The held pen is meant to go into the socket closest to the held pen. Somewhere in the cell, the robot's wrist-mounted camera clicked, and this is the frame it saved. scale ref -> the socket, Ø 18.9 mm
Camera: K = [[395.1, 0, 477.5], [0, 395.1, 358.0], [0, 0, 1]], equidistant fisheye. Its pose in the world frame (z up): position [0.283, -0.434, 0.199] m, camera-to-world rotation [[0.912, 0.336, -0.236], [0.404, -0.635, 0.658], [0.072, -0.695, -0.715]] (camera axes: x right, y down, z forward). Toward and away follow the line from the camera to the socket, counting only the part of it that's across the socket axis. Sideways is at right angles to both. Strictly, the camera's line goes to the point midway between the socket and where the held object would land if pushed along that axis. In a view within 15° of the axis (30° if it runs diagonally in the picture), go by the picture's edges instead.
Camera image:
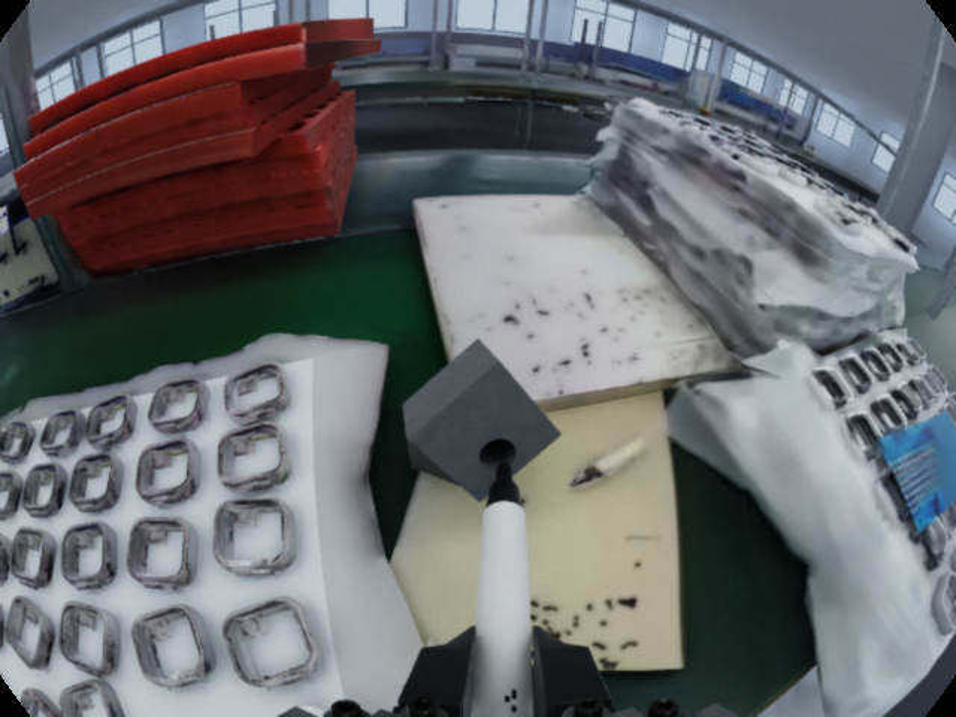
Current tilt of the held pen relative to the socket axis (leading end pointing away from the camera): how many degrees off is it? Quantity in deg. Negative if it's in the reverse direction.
-1.7
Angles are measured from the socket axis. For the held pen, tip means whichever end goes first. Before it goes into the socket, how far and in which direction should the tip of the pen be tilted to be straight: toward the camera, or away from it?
1.7° away from the camera
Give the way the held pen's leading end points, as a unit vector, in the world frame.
[-0.31, 0.89, -0.34]
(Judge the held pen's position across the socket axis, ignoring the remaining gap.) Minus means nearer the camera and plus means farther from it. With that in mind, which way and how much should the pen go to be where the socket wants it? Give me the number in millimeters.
+1.8 mm
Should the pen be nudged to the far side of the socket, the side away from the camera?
Yes
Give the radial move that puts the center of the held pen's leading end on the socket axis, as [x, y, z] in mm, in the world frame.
[0.6, -0.8, -1.7]
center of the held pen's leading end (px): [503, 463]
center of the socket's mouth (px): [497, 455]
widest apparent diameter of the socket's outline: 38 px
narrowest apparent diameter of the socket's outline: 31 px
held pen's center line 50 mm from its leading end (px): [504, 548]
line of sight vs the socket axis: 34.0 degrees
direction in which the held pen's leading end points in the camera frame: [0.05, -0.43, 0.90]
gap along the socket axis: 10.9 mm
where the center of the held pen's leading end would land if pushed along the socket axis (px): [497, 452]
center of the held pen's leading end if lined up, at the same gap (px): [503, 466]
